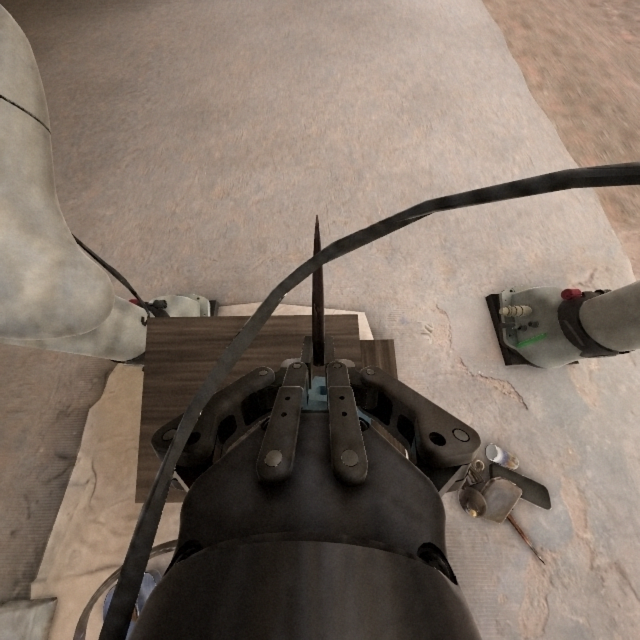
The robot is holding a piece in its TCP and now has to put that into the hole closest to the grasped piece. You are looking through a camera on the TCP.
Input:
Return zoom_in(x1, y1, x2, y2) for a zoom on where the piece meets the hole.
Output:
zoom_in(260, 290, 400, 430)
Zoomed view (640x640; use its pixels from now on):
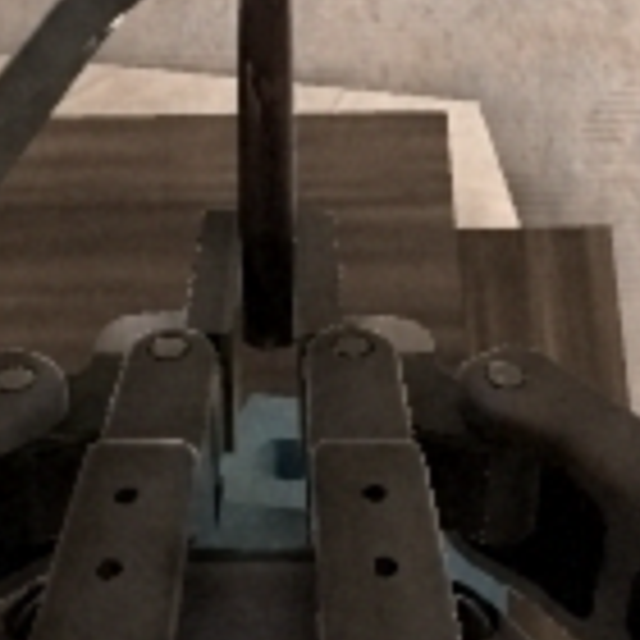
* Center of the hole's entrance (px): x=292, y=457
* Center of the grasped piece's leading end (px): x=269, y=332
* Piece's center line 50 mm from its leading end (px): x=266, y=71
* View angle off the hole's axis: 60.9°
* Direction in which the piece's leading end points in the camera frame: [0.01, 0.88, 0.47]
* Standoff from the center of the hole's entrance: 26.9 mm
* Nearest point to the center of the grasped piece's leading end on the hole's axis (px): x=289, y=320
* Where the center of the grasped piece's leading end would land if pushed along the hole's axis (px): x=272, y=472

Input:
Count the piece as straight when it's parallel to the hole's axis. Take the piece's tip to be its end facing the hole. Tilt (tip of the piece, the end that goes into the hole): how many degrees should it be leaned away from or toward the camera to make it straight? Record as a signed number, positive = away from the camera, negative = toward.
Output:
-17.4°

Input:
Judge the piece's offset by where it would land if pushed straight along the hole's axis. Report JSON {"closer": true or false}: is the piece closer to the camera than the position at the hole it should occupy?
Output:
{"closer": true}

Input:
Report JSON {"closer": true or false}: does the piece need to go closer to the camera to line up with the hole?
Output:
{"closer": false}
